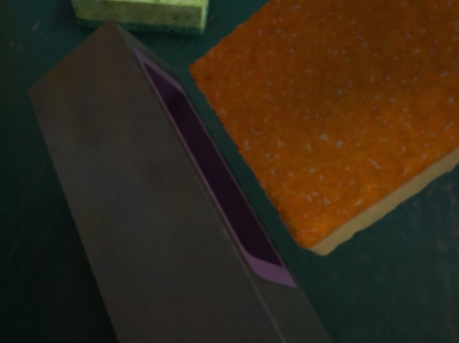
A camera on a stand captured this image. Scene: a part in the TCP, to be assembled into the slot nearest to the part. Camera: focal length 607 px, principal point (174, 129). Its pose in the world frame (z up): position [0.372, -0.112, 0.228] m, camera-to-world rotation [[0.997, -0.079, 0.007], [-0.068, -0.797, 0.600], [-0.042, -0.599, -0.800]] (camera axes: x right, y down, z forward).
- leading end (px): (248, 159)
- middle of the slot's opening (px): (209, 159)
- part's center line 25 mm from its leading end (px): (317, 108)
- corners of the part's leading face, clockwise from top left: (184, 68), (213, 92), (320, 260), (296, 248)
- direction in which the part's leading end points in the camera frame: [-0.77, 0.60, 0.23]
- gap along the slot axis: 10.3 mm
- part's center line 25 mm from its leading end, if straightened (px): (317, 108)
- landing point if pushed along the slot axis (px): (221, 179)

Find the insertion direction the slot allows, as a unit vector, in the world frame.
[-0.81, -0.28, -0.52]

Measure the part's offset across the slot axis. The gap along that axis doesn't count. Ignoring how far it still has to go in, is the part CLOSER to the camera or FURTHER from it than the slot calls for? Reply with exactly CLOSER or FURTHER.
CLOSER

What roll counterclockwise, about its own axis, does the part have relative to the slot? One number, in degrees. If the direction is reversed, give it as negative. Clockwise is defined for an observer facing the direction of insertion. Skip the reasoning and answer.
2

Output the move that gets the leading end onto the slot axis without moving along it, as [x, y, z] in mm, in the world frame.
[-3.1, 6.8, 1.2]

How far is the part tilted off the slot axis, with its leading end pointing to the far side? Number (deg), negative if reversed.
-1
